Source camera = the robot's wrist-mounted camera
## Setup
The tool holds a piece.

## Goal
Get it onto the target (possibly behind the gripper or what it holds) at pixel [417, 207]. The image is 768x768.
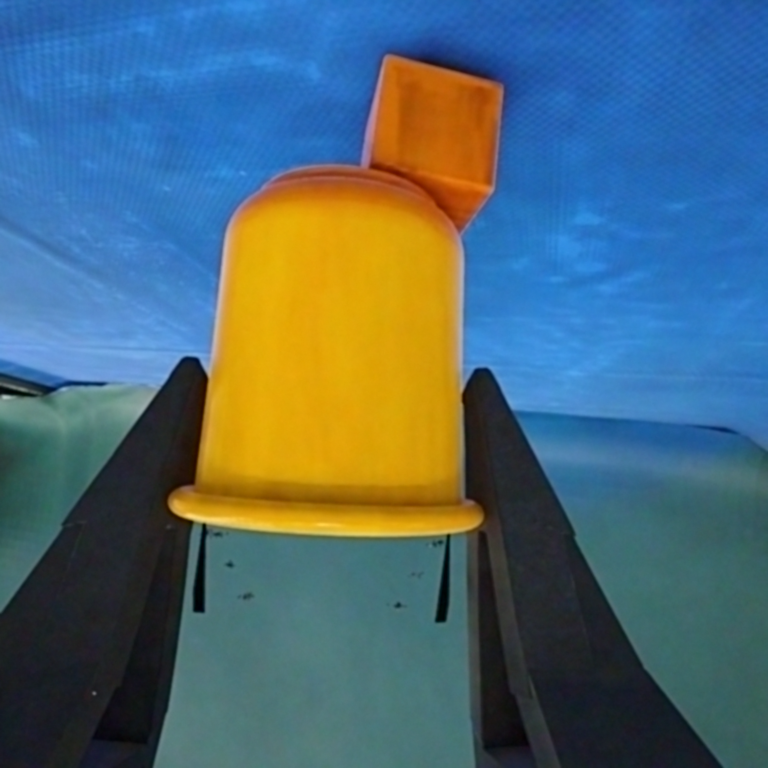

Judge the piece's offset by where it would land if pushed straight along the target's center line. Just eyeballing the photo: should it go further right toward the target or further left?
It should go further right.
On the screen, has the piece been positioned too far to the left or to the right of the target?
It has been positioned too far to the left.
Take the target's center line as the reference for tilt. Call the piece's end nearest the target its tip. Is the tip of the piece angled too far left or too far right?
Too far left
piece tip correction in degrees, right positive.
4
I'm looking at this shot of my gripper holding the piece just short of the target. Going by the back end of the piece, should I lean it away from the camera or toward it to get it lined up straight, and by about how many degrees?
Toward the camera, 4°
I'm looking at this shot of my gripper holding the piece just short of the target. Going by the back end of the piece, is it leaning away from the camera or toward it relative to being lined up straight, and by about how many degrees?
Away from the camera, 4°
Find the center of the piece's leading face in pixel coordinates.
(349, 211)
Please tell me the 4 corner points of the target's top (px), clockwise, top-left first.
(368, 162), (496, 190), (456, 243), (351, 222)
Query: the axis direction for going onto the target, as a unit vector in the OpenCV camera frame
[0.12, -0.97, 0.20]
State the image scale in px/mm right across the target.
4.6
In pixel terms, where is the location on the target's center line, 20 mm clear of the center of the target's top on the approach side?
(407, 294)
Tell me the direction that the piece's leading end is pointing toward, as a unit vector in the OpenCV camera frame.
[0.05, -0.99, 0.14]
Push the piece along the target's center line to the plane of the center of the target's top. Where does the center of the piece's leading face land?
(350, 198)
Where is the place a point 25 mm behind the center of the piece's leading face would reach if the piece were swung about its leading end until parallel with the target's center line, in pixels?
(332, 321)
